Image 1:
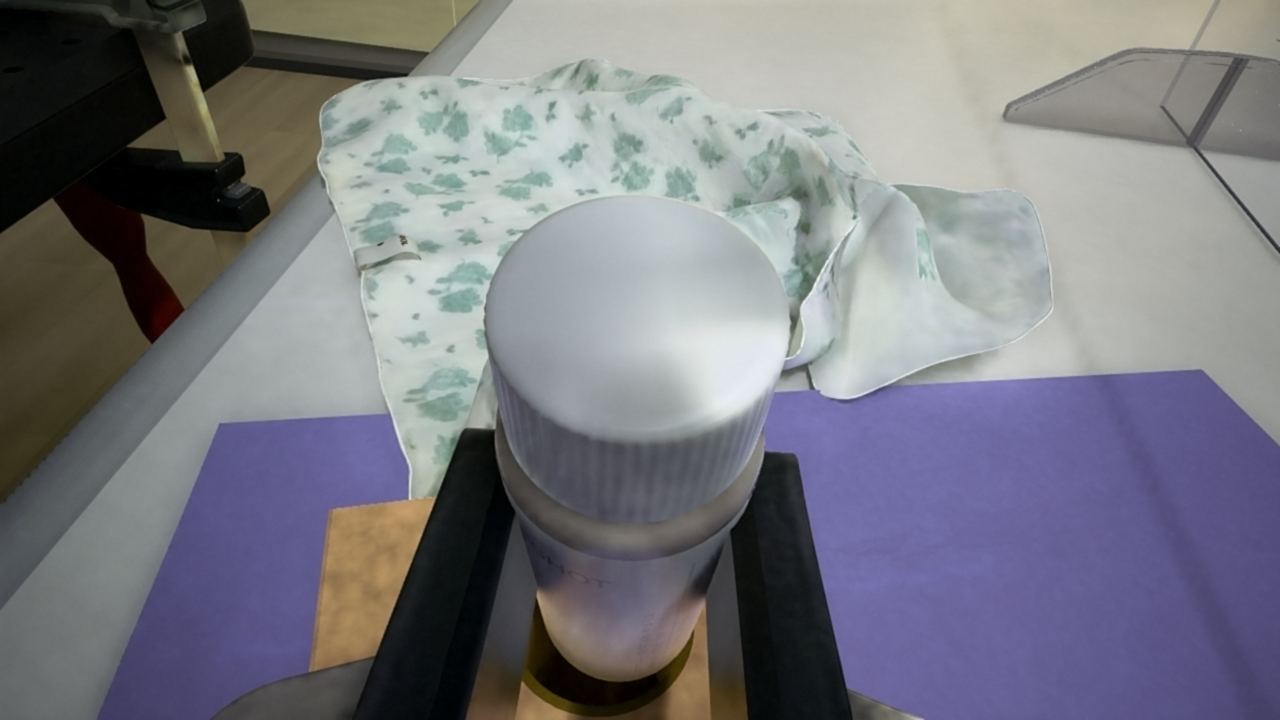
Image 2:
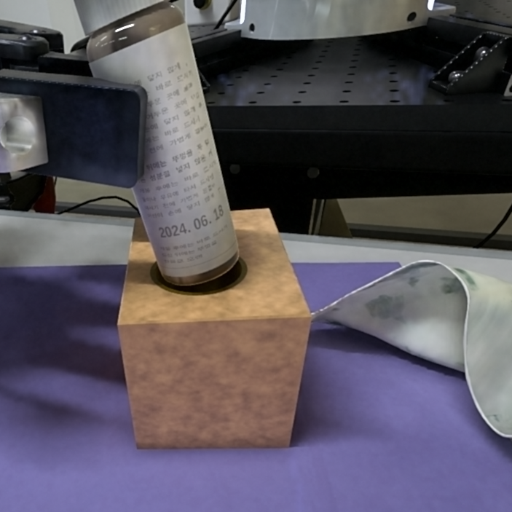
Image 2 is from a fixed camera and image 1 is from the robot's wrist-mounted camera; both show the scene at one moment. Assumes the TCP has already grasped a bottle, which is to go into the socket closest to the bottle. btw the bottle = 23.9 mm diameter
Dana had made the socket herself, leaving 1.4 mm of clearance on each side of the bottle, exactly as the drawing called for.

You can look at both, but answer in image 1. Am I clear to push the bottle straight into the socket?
Not yet. Tilt the bottle's back end 14.4 deg further from the camera, pivoting on its leading end. Shift the bottle 3 mm to the left and 2 mm nearer to the camera. Then push it straight in.
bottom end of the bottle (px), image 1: x=619, y=602
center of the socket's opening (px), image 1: x=600, y=618
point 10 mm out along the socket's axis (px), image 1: x=601, y=585
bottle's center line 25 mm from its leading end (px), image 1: x=623, y=551
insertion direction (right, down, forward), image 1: [-0.06, 0.73, 0.68]
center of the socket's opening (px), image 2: x=197, y=269
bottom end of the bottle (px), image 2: x=201, y=267
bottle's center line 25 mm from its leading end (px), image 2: x=177, y=186
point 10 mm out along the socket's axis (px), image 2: x=197, y=239
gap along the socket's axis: 3 mm
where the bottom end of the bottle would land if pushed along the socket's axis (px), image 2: x=201, y=274
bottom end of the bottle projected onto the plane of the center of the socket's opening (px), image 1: x=619, y=610
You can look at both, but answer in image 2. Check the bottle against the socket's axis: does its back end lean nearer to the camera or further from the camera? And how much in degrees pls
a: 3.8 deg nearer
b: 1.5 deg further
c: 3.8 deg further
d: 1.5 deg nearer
c
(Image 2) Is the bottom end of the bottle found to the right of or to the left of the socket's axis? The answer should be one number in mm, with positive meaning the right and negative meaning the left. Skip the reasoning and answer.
1
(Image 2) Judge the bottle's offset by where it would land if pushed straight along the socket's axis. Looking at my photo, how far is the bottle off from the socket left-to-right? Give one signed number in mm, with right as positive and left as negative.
+1 mm
